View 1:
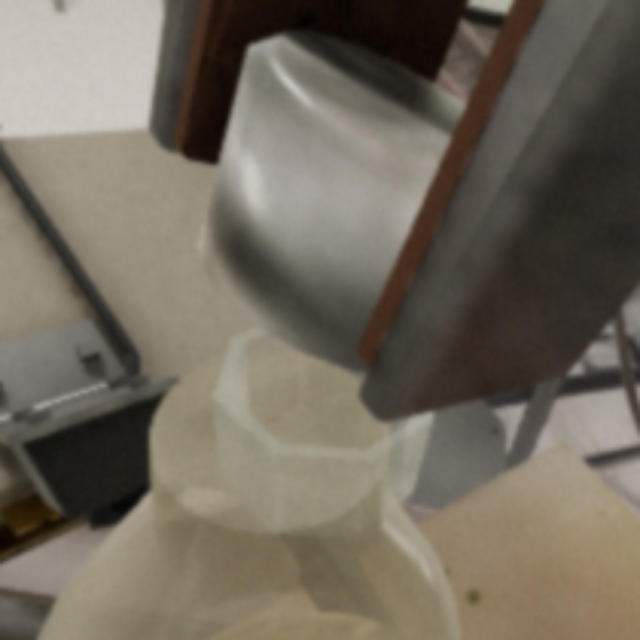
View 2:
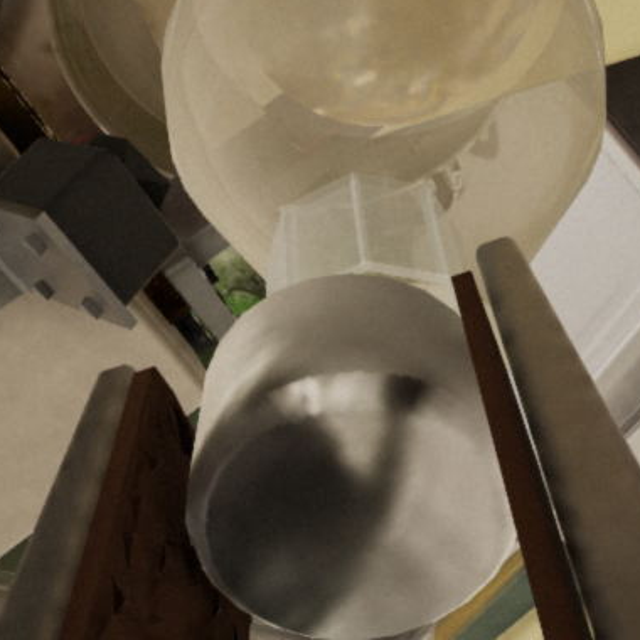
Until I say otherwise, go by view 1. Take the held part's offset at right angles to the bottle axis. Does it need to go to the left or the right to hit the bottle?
left
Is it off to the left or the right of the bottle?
right
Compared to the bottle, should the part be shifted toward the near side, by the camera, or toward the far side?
Toward the near side, 4.2 mm.
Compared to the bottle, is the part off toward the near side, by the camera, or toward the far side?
Toward the far side, 4.2 mm.
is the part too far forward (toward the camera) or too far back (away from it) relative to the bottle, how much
too far back, 4.2 mm
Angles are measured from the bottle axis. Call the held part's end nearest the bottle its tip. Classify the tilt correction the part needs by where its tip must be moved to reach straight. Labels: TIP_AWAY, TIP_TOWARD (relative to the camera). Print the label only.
TIP_AWAY
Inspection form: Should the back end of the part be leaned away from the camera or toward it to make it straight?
The back end should be leaned 6° toward the camera.
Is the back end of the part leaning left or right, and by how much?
Right, 14°
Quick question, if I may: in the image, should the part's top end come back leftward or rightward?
It should come back 14° leftward.
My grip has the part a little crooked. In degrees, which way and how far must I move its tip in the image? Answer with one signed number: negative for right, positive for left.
-14°
